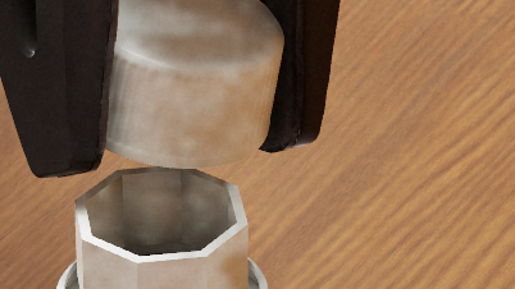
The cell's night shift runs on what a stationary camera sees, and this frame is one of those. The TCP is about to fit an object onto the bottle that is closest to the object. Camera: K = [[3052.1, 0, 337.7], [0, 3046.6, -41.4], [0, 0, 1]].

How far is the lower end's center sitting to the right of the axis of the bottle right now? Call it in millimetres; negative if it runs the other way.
+1
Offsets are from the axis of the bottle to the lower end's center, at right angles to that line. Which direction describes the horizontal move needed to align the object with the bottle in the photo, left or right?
Left
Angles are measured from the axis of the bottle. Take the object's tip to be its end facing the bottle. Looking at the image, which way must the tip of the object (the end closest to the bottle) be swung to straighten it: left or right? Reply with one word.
right
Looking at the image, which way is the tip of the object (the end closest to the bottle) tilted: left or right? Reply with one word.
left
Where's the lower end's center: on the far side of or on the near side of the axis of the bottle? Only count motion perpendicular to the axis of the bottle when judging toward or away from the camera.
far side
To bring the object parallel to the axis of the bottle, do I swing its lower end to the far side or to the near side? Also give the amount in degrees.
far side, 1.4 deg
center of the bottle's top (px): [160, 212]
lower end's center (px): [164, 111]
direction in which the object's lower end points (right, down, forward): [-0.19, 0.87, 0.46]
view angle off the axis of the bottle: 55.6 deg
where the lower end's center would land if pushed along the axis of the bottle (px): [164, 148]
